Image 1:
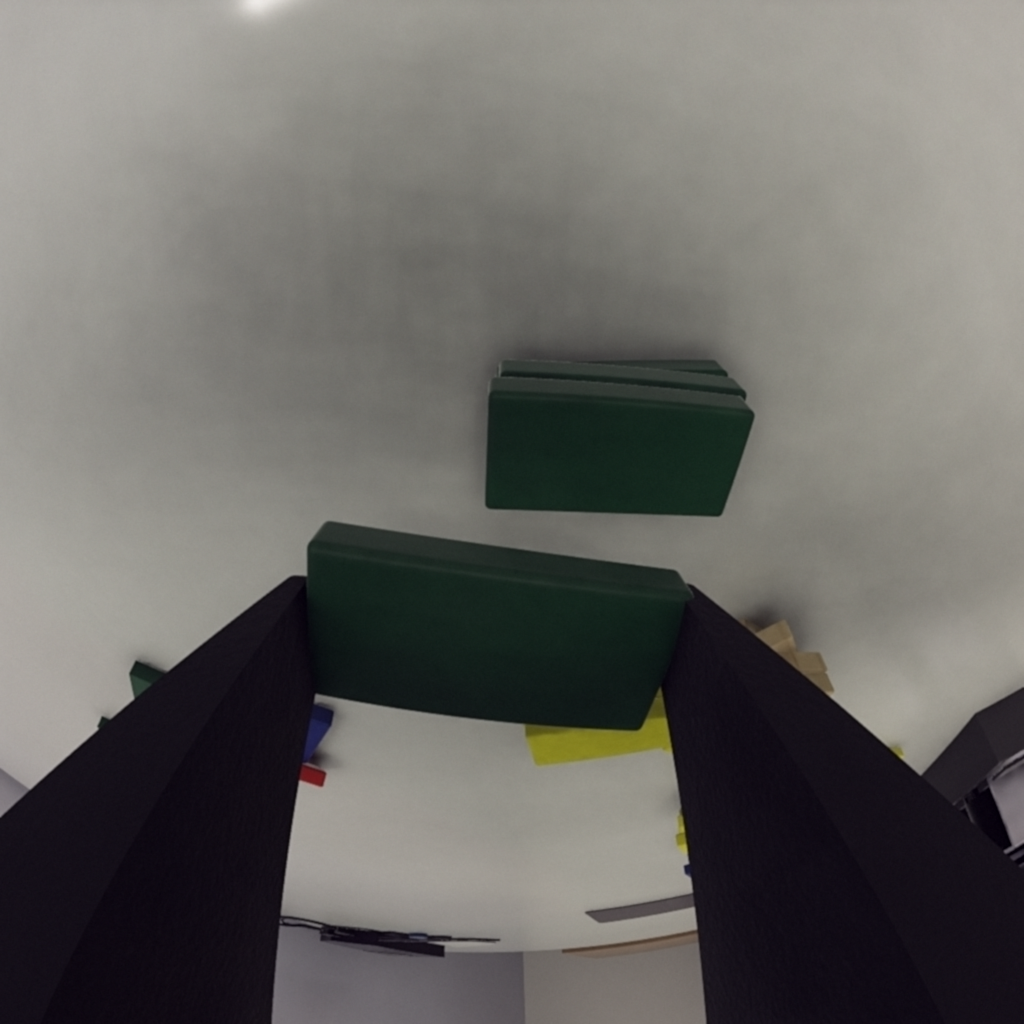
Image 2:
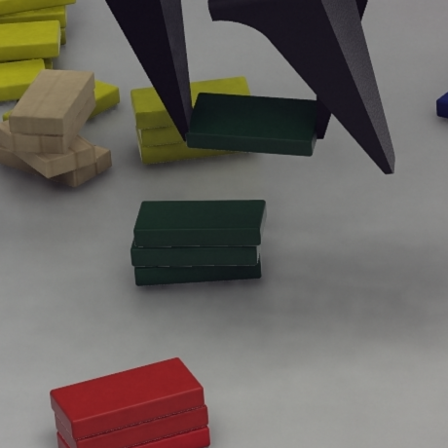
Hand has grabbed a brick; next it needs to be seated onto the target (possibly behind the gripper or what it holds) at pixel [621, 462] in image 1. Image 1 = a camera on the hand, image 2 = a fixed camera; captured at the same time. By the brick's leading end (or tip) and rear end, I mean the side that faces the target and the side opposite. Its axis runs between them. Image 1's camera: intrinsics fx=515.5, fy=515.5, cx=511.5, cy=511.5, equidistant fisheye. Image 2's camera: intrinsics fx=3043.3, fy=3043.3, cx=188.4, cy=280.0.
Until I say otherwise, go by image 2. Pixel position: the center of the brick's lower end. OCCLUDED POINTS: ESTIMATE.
(255, 132)
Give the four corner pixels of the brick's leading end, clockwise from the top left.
(200, 106), (324, 115), (312, 158), (186, 149)
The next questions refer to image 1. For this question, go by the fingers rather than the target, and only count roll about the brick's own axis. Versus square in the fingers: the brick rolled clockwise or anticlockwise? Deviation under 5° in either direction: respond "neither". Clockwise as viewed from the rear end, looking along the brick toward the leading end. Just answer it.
Clockwise
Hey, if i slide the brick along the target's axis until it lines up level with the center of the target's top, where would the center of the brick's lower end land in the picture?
(493, 494)
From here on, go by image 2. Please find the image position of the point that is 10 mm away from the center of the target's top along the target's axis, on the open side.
(197, 186)
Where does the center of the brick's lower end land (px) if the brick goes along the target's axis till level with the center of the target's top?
(260, 203)
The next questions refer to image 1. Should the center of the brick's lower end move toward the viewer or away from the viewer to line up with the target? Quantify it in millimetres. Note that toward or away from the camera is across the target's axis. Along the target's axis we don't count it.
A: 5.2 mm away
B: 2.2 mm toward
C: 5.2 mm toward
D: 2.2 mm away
B
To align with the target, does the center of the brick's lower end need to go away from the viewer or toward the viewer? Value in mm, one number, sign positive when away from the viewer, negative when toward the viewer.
-2.2
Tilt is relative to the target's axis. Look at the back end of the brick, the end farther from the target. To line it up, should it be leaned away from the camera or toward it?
Away
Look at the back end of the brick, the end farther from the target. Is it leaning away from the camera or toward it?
Toward it
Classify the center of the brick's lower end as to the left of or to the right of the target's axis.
Left
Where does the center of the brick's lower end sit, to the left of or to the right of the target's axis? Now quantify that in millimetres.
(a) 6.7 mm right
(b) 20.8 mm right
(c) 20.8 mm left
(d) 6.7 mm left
c
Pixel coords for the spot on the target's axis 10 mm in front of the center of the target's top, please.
(634, 500)
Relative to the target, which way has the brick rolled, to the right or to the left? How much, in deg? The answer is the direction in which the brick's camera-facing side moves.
Right, 7°
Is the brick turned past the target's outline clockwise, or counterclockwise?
clockwise
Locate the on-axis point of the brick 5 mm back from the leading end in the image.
(492, 646)
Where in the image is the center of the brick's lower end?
(492, 621)
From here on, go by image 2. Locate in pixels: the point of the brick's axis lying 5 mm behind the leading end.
(254, 120)
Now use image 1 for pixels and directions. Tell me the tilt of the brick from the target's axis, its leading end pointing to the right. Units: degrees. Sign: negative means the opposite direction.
-4
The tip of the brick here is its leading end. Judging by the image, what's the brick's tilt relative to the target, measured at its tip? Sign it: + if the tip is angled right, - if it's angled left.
-4°
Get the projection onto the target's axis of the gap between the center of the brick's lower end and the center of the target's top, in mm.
26.3 mm
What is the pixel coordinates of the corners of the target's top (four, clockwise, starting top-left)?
(486, 391), (760, 412), (723, 520), (483, 513)
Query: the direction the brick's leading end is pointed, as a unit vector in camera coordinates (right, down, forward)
[-0.03, -0.37, 0.93]
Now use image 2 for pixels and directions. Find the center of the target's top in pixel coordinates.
(199, 213)
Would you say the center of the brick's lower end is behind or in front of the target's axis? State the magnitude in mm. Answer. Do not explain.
Behind, 4.2 mm
